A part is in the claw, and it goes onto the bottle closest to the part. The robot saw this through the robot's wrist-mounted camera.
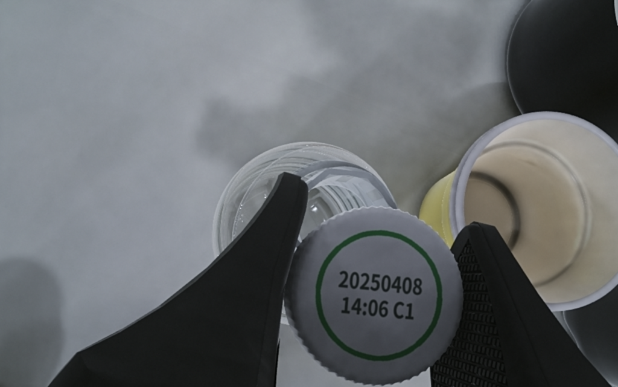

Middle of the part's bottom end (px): (363,293)
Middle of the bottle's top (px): (345,222)
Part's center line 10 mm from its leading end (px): (374,294)
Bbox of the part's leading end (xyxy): [283, 212, 442, 376]
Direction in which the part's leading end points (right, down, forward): [-0.11, 0.12, 0.99]
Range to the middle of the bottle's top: 15.2 cm
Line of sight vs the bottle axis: 11°
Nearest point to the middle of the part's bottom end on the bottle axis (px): (364,217)
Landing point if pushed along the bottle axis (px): (344,288)
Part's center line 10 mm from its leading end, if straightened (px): (375,296)
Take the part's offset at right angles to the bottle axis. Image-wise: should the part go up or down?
Up
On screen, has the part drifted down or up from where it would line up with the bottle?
Down
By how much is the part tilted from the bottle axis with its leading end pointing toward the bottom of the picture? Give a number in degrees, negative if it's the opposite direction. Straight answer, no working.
2
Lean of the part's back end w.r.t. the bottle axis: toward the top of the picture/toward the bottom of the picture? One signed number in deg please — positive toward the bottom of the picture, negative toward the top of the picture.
-2
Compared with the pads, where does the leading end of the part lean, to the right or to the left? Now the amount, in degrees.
0°
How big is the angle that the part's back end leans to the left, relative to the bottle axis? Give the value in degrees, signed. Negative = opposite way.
1
